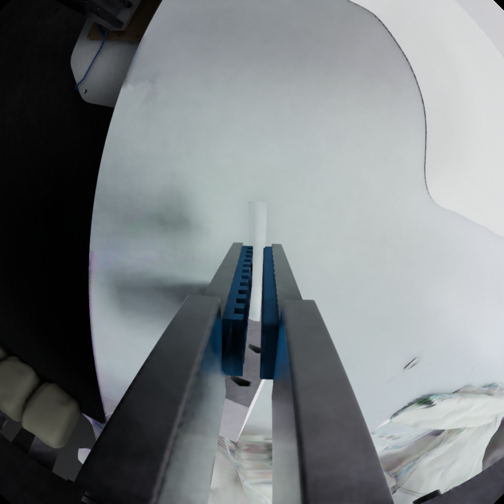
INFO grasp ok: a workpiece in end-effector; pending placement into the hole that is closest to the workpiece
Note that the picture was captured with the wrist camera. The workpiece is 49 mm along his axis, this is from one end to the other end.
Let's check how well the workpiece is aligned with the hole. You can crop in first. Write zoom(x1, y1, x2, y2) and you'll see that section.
zoom(200, 240, 350, 390)
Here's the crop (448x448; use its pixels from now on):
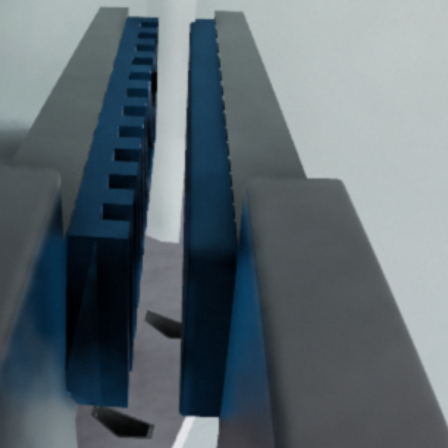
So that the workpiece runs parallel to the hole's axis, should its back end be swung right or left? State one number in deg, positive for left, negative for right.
-10
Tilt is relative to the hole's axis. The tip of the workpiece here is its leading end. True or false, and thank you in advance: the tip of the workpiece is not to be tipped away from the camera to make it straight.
False
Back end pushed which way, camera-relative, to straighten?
Toward the camera.
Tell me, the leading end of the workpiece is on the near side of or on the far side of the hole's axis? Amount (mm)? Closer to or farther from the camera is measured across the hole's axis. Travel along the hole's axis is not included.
Far side, 1 mm
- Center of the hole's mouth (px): [170, 328]
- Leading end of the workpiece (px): [162, 238]
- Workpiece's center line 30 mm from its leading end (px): [166, 35]
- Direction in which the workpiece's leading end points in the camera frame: [-0.02, 0.94, 0.33]
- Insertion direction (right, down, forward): [-0.17, 0.90, 0.41]
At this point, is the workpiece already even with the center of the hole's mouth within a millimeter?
No
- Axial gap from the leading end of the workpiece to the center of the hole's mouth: 16 mm
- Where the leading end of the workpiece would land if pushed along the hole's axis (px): [143, 315]
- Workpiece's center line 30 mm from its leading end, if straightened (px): [205, 47]
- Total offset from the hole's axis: 5 mm
